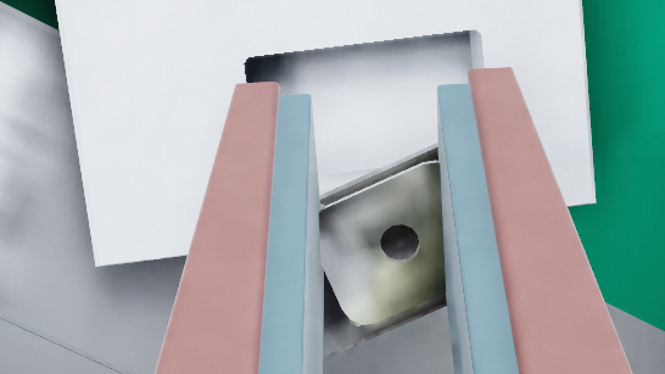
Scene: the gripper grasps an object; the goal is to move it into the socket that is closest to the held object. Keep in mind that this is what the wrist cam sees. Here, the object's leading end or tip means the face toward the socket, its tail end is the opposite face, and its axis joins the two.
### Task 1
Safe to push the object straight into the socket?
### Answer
Not yet. Tilt the object's tail end 7 degrees to the right and 7 degrees toward the bottom of the picture, pivoting on its leading end. Turn it 18 degrees clockwise, as seen from its tail end. Shift the object 10 mm toward the top of the picture. Then slide it straight in.

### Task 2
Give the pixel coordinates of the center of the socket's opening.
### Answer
(369, 114)

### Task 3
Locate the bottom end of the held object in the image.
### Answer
(394, 240)

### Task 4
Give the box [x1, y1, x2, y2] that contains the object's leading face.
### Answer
[250, 123, 540, 355]

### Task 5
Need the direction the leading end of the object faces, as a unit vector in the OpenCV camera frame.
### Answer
[0.06, -0.09, 0.99]

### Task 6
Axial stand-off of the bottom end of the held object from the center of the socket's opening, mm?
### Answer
Can't tell exactly when looking along the axis: probably 12 to 30 mm. A side view would help.

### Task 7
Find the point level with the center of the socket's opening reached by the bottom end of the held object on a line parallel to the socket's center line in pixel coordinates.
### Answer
(370, 191)

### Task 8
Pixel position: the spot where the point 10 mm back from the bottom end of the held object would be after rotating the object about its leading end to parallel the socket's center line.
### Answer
(407, 268)

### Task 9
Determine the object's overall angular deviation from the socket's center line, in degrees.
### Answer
10 degrees
